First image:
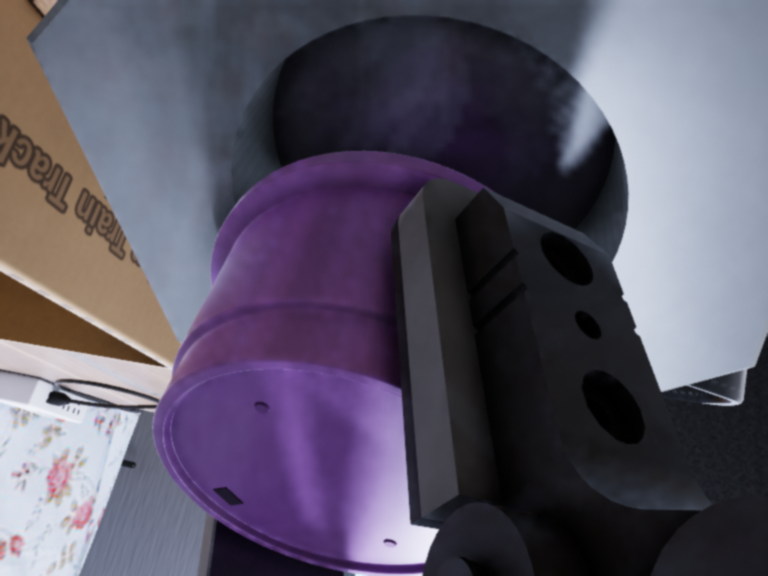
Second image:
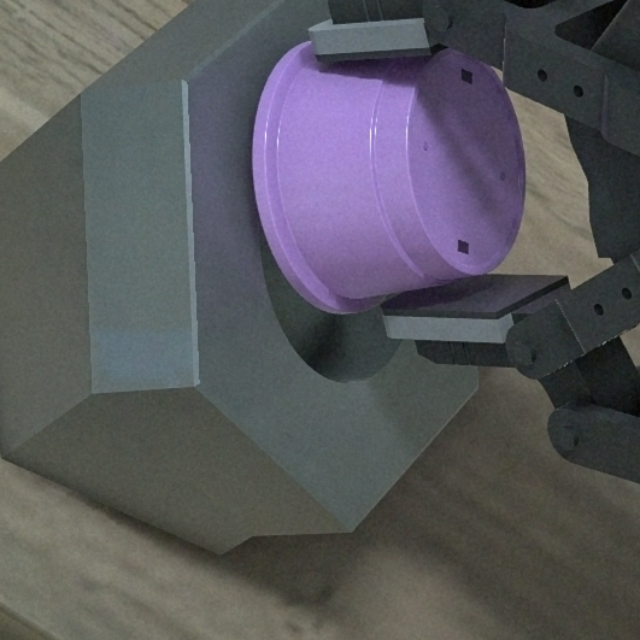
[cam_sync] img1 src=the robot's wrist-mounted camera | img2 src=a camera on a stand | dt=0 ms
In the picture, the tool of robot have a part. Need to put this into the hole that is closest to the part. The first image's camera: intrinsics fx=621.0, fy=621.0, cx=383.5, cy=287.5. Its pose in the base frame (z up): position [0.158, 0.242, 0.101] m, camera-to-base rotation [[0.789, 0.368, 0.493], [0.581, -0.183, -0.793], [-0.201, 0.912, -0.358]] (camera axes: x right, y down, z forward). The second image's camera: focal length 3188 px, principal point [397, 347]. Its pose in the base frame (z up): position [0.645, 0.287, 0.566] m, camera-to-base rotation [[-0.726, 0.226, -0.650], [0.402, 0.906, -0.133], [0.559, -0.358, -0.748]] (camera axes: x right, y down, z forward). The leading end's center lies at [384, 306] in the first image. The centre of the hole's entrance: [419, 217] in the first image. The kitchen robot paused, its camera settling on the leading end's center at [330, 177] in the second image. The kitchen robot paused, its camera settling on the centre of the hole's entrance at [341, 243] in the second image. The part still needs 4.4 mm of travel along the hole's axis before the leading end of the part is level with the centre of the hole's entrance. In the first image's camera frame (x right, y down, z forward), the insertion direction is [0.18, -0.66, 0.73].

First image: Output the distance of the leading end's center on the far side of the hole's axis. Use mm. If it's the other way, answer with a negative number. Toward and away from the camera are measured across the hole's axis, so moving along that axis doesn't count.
16.2
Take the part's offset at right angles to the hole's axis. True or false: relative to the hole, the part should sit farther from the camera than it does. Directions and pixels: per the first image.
False
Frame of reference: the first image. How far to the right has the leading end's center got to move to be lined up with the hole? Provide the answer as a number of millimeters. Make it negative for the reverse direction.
1.9
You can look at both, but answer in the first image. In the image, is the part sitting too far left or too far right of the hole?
Left
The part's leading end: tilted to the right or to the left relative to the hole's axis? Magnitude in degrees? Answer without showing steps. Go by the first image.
1 deg right
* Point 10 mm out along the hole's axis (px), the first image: [409, 258]
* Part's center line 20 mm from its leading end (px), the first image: [356, 400]
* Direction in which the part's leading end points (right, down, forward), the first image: [0.20, -0.65, 0.73]
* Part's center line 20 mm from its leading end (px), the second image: [410, 167]
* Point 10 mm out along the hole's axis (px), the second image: [380, 239]
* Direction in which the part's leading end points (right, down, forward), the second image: [-0.84, 0.07, 0.53]
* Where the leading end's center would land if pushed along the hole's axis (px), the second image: [313, 179]
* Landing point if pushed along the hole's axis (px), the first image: [389, 289]
